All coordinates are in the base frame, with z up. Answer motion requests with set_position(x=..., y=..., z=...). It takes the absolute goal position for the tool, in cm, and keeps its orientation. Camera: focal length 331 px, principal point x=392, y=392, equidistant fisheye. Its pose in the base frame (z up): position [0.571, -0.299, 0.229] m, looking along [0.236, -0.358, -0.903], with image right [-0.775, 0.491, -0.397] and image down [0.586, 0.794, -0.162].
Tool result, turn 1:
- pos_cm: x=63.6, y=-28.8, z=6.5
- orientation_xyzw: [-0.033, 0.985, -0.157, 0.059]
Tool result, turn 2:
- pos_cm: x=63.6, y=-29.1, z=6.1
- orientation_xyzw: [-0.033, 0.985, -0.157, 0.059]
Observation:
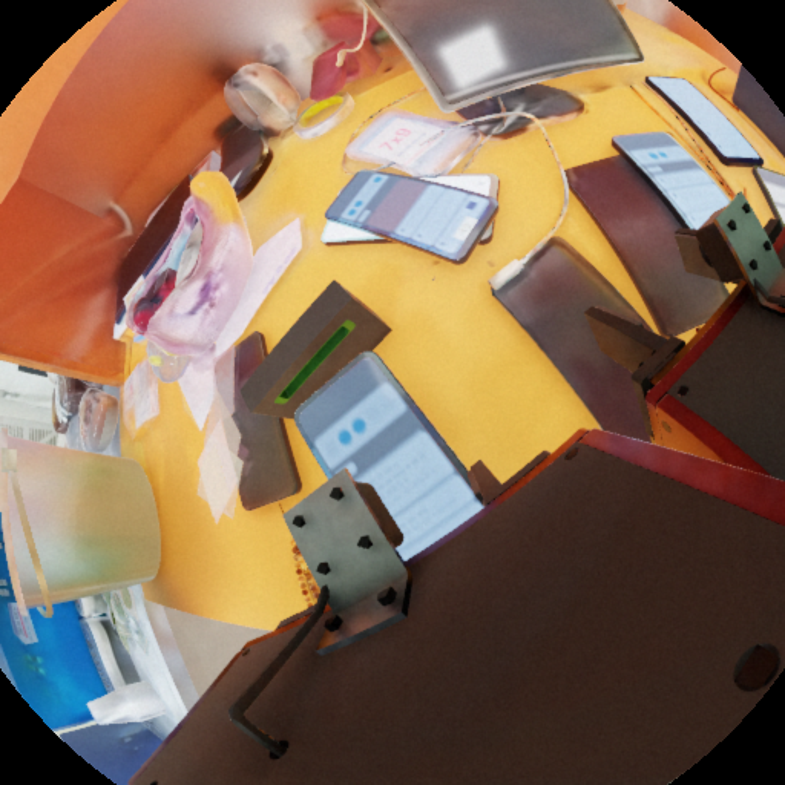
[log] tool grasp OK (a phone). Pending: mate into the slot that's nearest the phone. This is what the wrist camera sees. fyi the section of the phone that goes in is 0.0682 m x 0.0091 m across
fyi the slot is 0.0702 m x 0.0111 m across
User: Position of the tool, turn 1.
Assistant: x=63.6, y=-28.8, z=6.5
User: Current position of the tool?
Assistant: x=63.6, y=-29.1, z=6.1
